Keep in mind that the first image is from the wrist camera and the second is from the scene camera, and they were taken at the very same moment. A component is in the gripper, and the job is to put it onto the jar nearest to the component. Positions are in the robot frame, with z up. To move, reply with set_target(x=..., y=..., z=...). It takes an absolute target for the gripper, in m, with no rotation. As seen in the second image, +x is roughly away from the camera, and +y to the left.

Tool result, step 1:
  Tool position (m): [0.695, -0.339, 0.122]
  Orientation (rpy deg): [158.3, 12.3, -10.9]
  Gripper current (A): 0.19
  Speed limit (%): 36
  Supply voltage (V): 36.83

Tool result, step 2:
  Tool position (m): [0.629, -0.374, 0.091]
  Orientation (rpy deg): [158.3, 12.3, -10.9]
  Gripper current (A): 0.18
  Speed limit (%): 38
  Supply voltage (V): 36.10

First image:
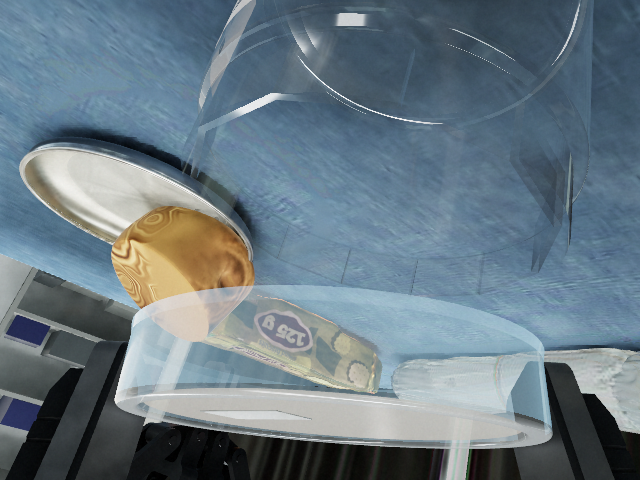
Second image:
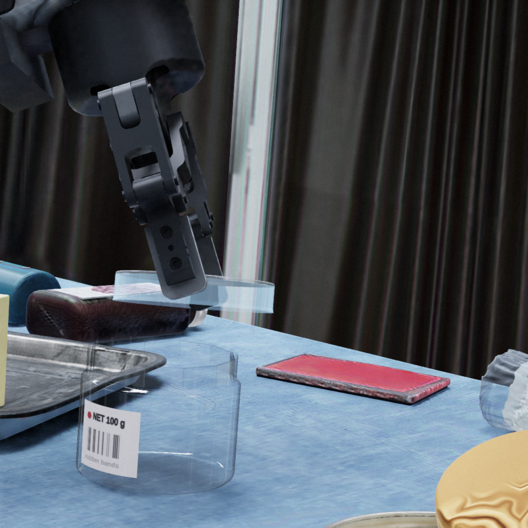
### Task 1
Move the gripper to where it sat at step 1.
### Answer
set_target(x=0.695, y=-0.339, z=0.122)
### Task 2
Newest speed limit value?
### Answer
38%
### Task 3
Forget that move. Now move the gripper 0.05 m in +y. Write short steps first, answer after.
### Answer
Now at [0.629, -0.374, 0.091]
Move by [0.000, 0.050, 0.000]
x: 0.629 + 0.000 = 0.629
y: -0.374 + 0.050 = -0.324
z: 0.091 + 0.000 = 0.091
Answer: set_target(x=0.629, y=-0.324, z=0.091)
